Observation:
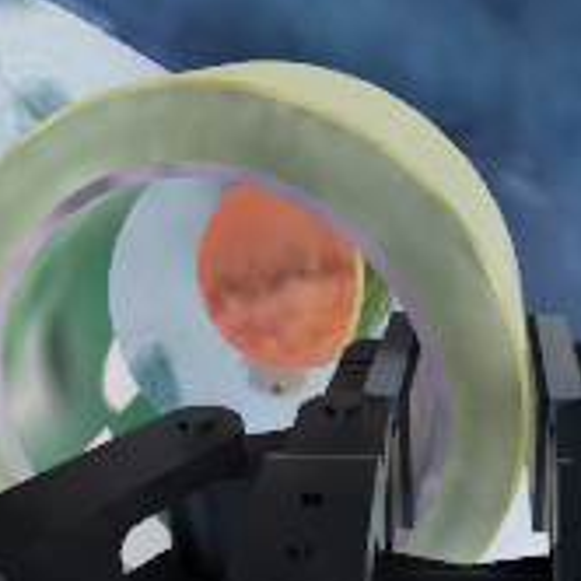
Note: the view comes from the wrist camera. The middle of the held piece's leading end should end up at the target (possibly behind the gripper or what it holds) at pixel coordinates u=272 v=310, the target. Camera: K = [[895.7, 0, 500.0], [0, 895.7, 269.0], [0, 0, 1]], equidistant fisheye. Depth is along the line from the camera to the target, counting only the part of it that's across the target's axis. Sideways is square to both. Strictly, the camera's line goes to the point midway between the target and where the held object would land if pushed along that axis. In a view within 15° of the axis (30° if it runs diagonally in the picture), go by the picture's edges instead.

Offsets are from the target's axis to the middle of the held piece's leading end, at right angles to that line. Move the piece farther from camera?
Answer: Yes
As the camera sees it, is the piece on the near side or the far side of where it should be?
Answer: the near side
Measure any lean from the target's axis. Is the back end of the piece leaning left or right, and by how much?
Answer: Left, 3°
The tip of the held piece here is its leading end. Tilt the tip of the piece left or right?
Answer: Left
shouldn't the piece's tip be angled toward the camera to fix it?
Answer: yes
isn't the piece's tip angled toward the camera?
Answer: no
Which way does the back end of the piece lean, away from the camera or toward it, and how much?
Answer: Toward the camera, 6 degrees.
